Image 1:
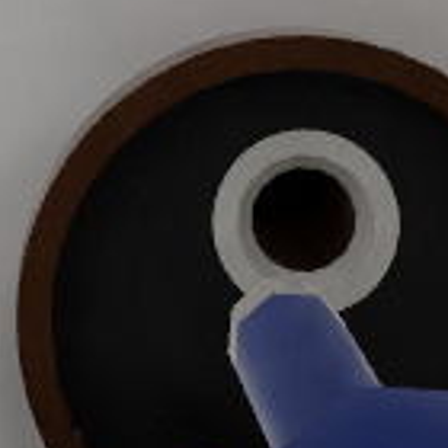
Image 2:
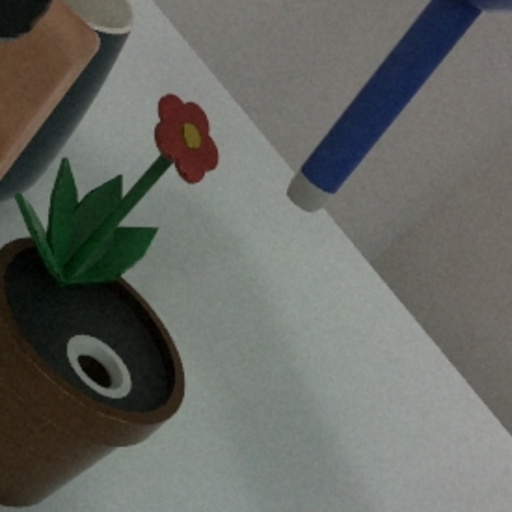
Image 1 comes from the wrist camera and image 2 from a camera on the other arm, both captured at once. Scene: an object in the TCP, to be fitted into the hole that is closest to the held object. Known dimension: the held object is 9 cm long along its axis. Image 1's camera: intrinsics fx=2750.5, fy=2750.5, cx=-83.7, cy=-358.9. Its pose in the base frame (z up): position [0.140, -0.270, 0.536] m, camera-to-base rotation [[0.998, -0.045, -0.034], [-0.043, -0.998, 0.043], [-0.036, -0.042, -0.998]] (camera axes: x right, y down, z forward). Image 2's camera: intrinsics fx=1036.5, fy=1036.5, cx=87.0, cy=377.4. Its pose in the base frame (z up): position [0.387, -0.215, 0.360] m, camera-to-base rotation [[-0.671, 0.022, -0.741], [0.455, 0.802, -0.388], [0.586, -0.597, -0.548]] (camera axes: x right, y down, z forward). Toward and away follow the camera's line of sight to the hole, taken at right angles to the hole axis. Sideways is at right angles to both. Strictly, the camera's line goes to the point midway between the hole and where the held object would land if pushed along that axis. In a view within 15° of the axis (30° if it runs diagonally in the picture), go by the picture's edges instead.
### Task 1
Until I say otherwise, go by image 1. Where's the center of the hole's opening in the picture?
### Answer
(305, 223)
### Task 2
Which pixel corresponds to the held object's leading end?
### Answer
(278, 324)
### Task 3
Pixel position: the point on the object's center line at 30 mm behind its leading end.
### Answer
(337, 436)
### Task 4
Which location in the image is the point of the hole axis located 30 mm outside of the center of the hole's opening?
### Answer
(335, 270)
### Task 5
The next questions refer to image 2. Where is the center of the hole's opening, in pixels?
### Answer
(99, 365)
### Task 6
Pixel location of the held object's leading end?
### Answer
(300, 201)
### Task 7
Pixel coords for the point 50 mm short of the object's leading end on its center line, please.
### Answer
(438, 26)
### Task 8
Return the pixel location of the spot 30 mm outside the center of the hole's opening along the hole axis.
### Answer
(167, 296)
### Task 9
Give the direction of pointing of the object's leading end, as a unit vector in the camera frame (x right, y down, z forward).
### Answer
[-0.49, 0.67, 0.55]
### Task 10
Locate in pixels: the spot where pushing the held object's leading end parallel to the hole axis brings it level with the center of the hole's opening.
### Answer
(126, 373)
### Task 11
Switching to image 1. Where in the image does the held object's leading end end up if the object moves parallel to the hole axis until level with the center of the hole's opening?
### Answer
(222, 202)
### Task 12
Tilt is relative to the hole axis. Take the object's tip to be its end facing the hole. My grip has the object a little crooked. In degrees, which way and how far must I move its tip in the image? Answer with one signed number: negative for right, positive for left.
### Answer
-4°
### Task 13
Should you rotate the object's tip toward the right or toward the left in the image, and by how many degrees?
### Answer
Toward the right, 4°
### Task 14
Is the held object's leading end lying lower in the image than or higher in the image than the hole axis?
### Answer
higher
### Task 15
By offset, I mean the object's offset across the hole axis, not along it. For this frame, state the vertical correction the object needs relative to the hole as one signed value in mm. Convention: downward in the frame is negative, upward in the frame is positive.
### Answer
-2 mm
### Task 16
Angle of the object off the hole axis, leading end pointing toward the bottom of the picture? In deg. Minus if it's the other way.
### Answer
-6
